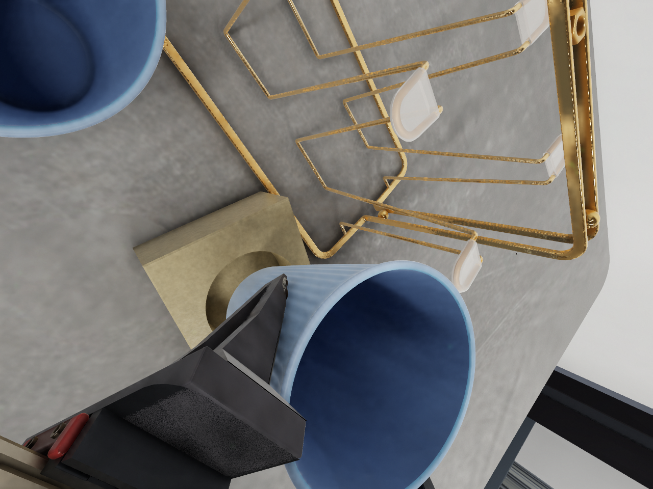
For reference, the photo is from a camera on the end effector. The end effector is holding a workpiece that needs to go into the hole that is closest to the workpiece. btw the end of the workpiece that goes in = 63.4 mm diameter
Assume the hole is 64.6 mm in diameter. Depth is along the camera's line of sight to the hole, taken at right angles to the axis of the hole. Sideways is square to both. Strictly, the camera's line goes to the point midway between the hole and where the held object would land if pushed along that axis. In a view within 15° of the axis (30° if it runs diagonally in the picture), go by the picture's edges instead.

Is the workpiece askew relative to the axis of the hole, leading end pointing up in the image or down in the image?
Down
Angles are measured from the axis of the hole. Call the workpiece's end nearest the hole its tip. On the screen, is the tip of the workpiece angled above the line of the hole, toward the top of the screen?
No
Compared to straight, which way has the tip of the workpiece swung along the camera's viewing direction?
Away from the camera
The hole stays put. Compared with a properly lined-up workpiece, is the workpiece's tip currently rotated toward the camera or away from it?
The tip is rotated 9° away from the camera.
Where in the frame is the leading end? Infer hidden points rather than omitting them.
[272, 313]
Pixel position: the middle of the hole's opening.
[256, 299]
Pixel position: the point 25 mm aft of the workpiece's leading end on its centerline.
[290, 323]
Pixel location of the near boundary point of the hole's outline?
[221, 270]
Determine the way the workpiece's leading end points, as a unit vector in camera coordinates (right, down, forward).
[-0.52, -0.06, 0.85]
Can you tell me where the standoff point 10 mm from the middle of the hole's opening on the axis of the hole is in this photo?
[263, 305]
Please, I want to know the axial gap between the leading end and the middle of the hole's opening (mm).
21.2
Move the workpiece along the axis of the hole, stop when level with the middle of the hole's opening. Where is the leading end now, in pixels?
[258, 300]
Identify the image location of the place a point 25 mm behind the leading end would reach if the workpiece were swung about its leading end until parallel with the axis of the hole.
[293, 330]
